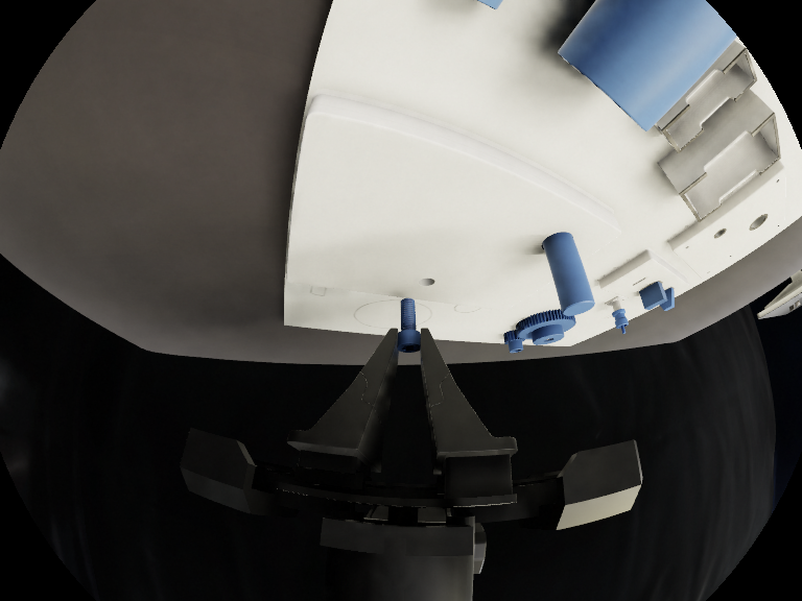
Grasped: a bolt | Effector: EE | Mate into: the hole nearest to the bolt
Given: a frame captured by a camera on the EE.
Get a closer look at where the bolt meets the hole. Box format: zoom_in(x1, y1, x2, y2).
zoom_in(360, 240, 470, 350)
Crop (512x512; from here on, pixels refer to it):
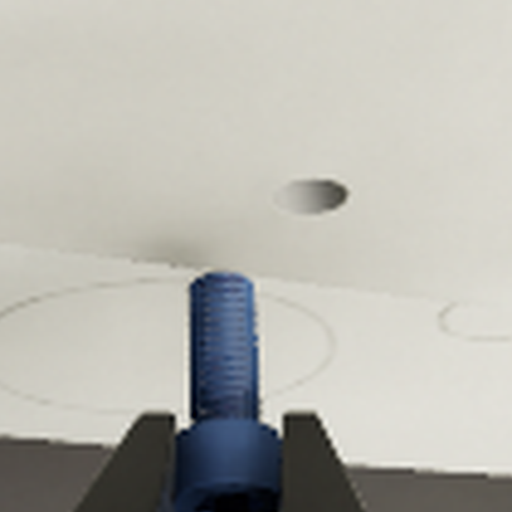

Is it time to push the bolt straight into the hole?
Not yet. Tilt the bolt's back end 7° further from the camera, pivoting on its leading end. Move the bolt 11 mm to the right and 7 mm nearer to the camera. Then slide it straight in.

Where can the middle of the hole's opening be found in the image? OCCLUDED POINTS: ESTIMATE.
(310, 198)

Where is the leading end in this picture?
(221, 289)

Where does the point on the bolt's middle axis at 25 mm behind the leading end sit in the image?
(228, 479)

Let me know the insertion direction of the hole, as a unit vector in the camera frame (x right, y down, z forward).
[-0.04, -0.91, 0.42]

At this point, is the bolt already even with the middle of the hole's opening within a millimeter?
No

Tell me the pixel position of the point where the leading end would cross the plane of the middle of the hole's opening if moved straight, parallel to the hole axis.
(218, 230)

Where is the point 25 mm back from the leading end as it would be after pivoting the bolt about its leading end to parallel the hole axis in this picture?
(231, 489)
